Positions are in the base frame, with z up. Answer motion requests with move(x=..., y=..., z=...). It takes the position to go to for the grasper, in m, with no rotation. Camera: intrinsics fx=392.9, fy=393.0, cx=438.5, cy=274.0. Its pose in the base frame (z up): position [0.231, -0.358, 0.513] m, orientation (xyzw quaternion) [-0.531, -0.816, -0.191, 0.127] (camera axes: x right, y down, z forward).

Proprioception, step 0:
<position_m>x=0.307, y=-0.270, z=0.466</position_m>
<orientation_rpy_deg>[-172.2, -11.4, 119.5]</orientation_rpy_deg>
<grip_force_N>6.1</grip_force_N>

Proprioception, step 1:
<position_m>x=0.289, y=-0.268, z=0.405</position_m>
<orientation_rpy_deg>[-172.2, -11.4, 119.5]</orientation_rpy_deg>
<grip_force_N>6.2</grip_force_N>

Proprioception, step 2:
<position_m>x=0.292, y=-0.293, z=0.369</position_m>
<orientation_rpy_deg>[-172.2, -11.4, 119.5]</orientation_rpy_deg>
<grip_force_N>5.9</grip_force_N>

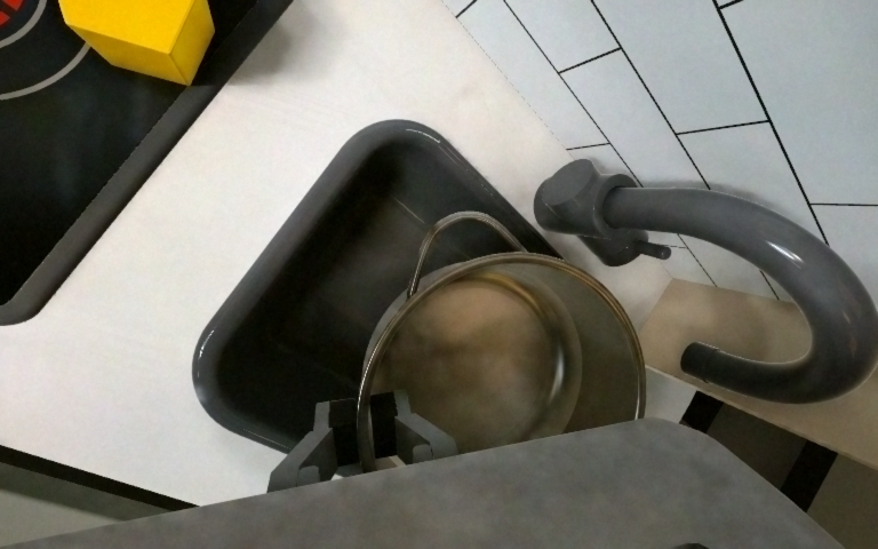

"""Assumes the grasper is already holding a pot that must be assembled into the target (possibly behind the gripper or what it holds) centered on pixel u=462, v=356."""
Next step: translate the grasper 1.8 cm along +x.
move(x=0.310, y=-0.293, z=0.369)
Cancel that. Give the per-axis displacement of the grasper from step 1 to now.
x=0.003, y=-0.025, z=-0.036
